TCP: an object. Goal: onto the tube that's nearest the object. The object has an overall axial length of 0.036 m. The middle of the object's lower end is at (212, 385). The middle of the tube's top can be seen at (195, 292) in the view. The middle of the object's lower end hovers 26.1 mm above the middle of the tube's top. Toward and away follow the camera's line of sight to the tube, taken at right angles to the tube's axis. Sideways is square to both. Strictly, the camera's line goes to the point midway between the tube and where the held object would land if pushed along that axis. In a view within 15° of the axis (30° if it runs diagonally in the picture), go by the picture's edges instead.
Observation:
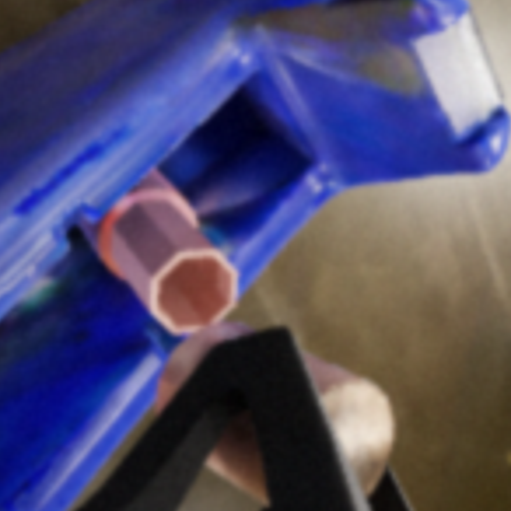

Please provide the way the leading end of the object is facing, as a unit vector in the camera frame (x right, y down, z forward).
[-0.67, -0.24, 0.70]
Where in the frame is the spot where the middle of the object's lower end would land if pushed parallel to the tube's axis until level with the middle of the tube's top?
(169, 325)
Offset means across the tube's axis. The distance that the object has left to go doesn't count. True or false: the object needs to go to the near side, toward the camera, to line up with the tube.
True
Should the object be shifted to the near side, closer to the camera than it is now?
Yes
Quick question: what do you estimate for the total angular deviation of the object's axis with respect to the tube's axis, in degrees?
16°
